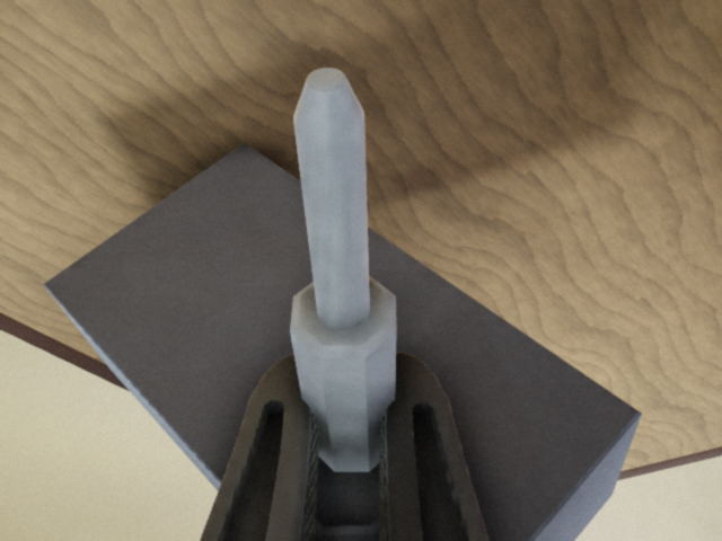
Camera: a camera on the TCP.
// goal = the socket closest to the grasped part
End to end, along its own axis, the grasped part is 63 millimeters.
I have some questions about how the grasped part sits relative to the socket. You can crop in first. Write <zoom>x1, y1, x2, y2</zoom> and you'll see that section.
<zoom>150, 190, 500, 540</zoom>
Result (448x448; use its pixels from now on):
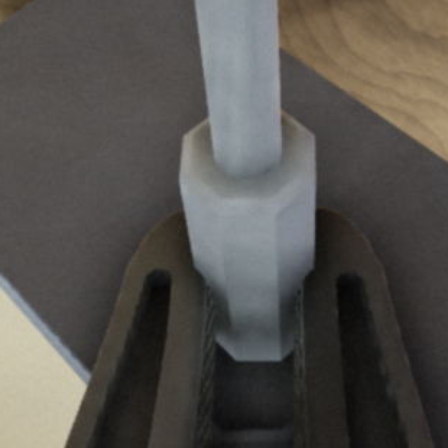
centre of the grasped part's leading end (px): (260, 314)
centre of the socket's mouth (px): (253, 358)
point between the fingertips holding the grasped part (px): (258, 243)
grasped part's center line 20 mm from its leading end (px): (253, 222)
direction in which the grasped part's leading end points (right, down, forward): [0.03, 0.63, 0.77]
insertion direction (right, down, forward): [0.13, 0.62, 0.78]
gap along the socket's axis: 5.4 mm
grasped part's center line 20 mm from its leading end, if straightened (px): (231, 226)
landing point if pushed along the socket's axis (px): (266, 334)
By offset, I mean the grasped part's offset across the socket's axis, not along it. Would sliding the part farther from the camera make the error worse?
Yes
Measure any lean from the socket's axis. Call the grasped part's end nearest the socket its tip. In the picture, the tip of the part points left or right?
left
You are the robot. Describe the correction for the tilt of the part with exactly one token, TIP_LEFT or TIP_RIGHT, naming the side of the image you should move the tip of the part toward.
TIP_RIGHT
